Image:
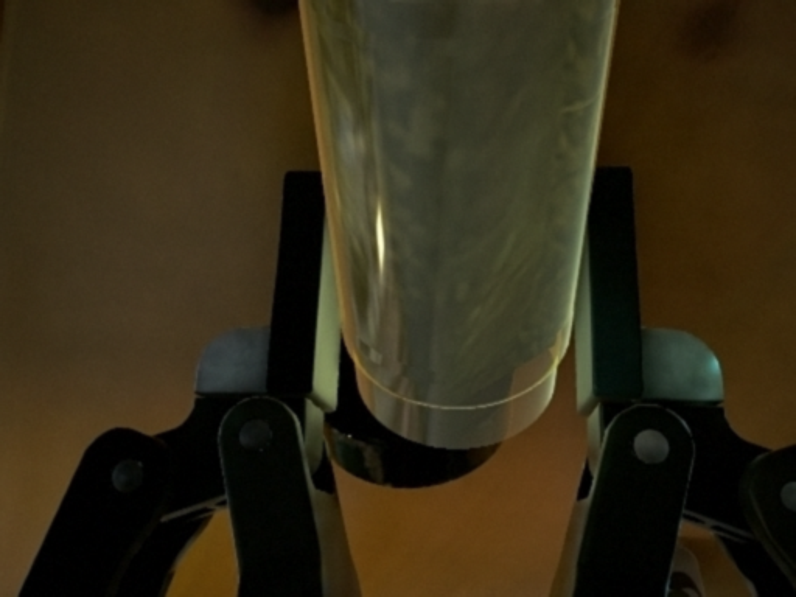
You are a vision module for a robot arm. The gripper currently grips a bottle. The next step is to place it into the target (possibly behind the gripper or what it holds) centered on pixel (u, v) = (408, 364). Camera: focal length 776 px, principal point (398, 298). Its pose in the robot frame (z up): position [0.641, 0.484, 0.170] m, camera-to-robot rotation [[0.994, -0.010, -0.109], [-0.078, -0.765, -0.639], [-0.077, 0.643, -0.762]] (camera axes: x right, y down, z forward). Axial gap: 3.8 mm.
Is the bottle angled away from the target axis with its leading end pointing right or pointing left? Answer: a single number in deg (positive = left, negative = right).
2
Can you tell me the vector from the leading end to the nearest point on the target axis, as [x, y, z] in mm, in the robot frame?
[-10.0, 0.0, -4.8]
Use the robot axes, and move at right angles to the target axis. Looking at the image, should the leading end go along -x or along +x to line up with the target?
-x
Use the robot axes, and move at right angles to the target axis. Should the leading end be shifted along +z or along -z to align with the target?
-z
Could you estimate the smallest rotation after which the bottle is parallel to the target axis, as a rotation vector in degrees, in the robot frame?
[-3, 0, 2]
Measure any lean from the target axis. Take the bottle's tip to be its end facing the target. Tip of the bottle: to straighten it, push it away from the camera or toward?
Toward
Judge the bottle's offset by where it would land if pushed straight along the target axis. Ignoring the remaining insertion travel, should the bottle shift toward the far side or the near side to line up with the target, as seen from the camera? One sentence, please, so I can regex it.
It should shift toward the far side.
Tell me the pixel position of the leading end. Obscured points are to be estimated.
(455, 367)
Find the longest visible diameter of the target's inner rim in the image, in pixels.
198 px
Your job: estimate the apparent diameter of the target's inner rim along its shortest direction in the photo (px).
139 px
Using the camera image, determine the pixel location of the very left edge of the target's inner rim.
(310, 371)
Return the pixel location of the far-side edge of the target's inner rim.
(406, 301)
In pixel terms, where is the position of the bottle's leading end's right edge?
(554, 363)
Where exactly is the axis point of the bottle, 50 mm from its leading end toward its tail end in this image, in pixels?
(456, 154)
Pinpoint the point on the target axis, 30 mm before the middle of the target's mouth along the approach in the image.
(397, 249)
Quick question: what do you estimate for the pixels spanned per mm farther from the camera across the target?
3.3
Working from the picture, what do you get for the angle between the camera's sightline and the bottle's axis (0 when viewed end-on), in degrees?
42°
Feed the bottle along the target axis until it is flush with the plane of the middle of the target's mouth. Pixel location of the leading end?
(455, 381)
